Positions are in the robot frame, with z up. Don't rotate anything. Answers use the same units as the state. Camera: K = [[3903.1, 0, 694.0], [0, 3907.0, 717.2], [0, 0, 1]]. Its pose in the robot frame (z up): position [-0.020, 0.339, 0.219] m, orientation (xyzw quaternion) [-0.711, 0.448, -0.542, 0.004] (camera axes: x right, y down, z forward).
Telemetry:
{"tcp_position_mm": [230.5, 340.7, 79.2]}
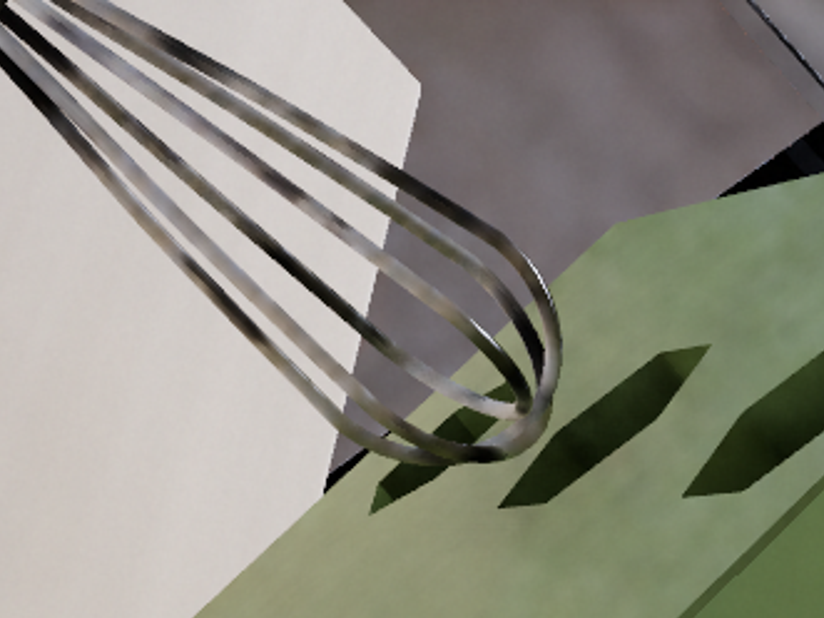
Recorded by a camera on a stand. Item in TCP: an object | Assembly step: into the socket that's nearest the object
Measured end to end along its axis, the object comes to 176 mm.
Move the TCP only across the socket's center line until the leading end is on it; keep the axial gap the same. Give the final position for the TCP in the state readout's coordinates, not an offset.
[232.2, 340.3, 82.3]
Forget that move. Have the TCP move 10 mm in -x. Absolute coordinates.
[220.5, 340.7, 79.2]
